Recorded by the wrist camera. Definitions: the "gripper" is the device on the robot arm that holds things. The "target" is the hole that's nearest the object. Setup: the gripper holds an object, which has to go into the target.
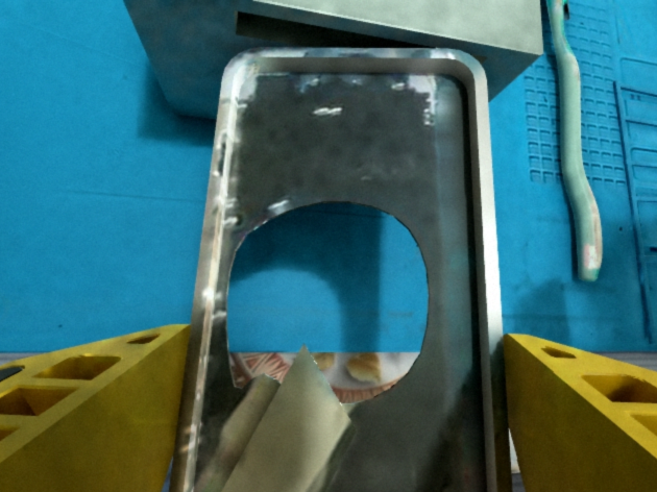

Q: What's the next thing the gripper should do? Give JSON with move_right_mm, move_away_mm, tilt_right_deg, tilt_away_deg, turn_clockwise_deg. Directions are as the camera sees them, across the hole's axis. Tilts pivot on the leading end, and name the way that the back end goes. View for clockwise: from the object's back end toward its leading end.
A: {"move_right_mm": 3.7, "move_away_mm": 0.2, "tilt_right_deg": 0, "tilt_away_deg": 4, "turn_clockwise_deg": 14}
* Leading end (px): [353, 57]
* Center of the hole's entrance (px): [365, 46]
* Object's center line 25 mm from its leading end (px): [350, 127]
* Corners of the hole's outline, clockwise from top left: [233, 10], [488, 57], [471, 75], [235, 34]
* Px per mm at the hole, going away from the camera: 2.2
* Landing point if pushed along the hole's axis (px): [353, 45]
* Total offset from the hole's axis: 3.7 mm
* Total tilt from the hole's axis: 4°
